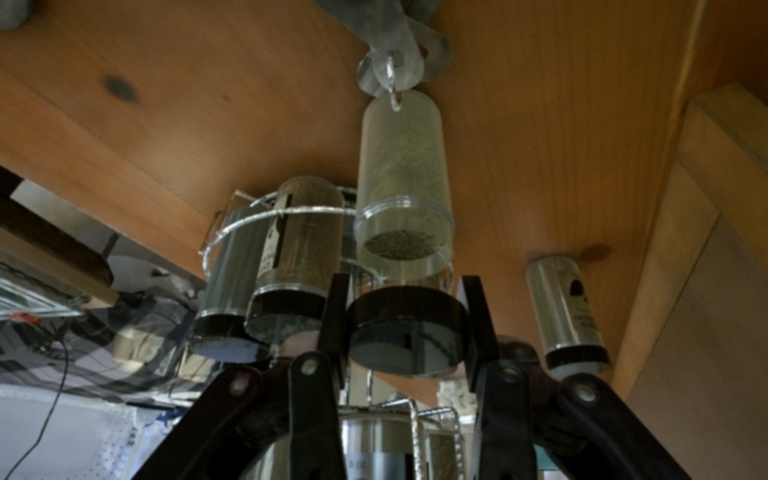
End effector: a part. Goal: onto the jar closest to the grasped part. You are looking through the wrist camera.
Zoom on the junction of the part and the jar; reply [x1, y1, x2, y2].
[340, 200, 520, 380]
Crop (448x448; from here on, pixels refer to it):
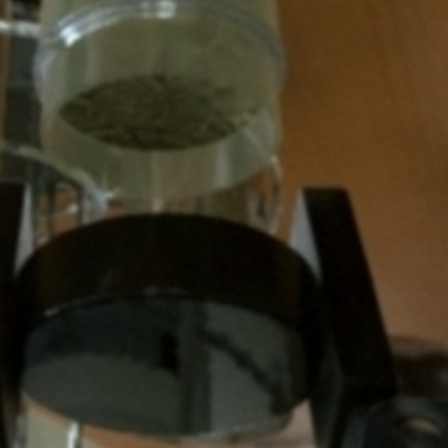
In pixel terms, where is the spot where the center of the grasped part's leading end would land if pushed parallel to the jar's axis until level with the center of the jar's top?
(161, 141)
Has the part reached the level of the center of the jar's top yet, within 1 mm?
No
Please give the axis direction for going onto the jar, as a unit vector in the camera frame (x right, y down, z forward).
[0.01, -0.82, 0.58]
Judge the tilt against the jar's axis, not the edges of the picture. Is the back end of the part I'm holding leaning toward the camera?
Yes.
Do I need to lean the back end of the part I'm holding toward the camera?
No.
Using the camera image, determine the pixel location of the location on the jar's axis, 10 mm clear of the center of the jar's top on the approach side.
(161, 194)
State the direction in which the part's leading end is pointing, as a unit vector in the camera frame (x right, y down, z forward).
[0.04, -0.74, 0.67]
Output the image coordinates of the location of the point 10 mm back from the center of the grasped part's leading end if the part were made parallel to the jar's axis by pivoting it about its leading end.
(166, 363)
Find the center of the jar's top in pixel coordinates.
(160, 141)
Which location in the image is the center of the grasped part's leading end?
(165, 297)
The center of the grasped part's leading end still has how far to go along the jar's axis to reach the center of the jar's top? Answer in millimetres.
27.6 mm
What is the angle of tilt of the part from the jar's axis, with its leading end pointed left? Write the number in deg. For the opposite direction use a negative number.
-1
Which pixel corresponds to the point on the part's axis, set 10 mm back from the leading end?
(165, 360)
